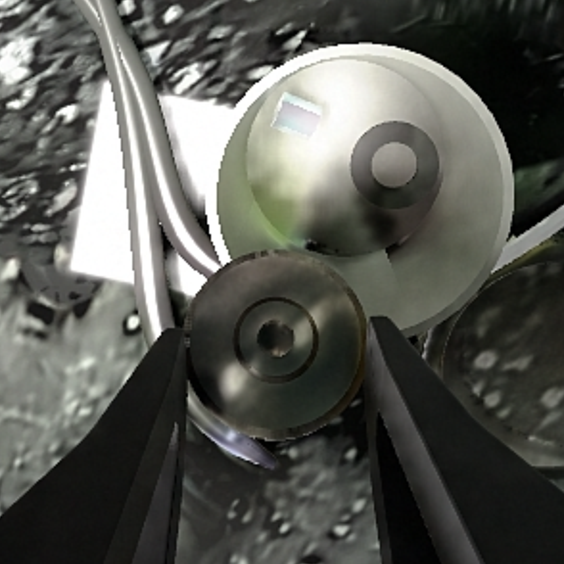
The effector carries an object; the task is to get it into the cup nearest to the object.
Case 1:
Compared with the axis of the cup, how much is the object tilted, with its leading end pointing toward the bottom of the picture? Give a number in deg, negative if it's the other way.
30

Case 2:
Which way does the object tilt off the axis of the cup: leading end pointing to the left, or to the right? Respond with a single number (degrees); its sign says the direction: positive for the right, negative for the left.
-3

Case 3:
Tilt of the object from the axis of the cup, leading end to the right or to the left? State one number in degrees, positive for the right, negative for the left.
-3

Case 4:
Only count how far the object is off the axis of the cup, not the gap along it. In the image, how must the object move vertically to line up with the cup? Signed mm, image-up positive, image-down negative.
+20 mm

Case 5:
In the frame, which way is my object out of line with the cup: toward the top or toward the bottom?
bottom

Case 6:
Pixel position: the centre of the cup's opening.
[359, 199]

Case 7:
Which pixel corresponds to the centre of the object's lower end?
[275, 344]

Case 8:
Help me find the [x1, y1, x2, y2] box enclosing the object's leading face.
[184, 256, 366, 439]

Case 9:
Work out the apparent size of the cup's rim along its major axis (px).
288

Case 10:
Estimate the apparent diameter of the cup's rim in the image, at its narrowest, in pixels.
279

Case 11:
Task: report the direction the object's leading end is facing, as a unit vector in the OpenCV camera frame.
[-0.02, 0.34, 0.94]

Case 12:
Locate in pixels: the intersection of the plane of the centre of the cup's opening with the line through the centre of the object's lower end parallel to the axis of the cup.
[280, 298]
